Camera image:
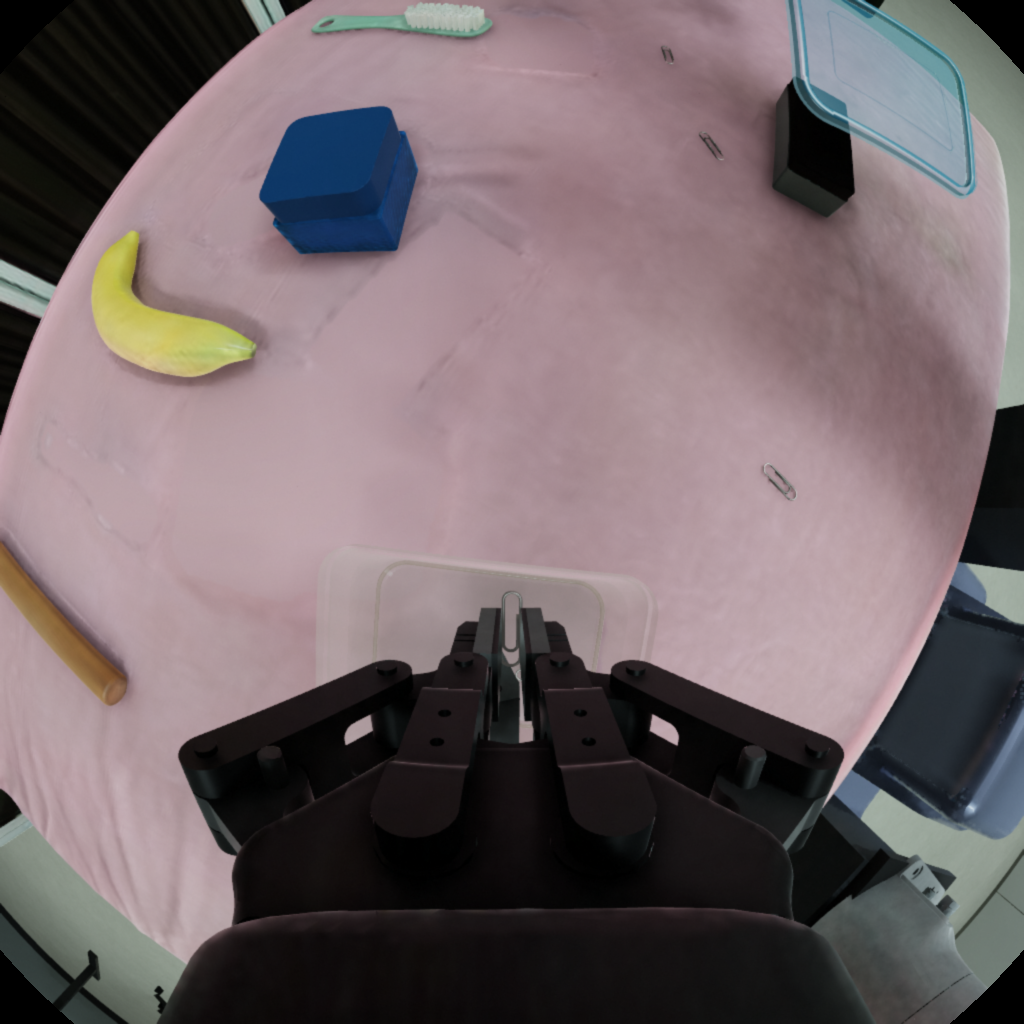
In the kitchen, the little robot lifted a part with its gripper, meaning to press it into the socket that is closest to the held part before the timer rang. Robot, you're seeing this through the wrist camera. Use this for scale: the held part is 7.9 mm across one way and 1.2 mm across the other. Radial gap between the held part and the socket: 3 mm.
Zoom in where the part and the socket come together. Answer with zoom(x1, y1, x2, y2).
zoom(430, 600, 570, 740)
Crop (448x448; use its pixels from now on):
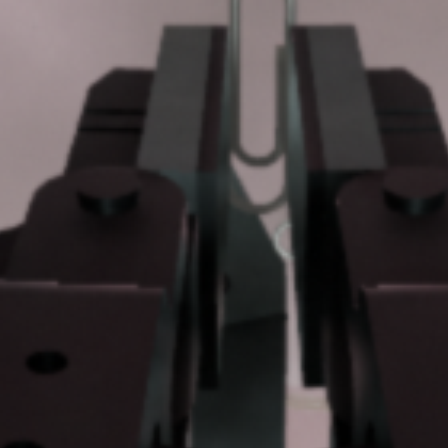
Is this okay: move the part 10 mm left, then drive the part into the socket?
Not yet. Tilt the part's back end 7 degrees farther from the camera, pivoting on its leading end. Turn it 5 degrees counterclockwise, as seen from its back end. Then make that move, and push it straight in.
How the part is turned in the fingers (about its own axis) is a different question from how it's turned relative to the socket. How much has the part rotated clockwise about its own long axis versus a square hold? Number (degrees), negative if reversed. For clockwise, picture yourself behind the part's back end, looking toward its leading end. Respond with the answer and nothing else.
+6
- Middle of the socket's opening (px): (167, 282)
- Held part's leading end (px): (257, 213)
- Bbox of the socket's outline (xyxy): [104, 269, 229, 296]
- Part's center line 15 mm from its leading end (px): (258, 89)
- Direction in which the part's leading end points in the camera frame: [0.00, 0.99, 0.15]
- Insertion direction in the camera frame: [-0.01, 1.00, 0.02]
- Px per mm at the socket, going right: 9.0
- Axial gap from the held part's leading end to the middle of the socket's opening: 8 mm
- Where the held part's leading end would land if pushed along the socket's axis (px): (256, 283)
